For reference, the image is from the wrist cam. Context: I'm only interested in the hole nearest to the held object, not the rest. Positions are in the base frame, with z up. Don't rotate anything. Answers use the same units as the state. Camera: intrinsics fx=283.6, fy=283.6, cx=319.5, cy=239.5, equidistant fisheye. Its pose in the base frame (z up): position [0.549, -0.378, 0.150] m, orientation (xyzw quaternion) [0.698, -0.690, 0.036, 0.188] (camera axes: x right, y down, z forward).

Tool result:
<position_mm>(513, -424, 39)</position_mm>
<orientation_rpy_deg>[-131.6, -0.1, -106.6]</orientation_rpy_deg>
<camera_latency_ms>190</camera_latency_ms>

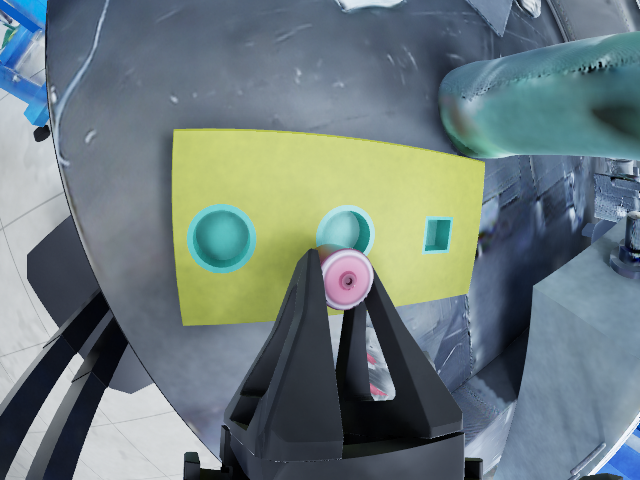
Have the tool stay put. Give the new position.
(513, -424, 39)
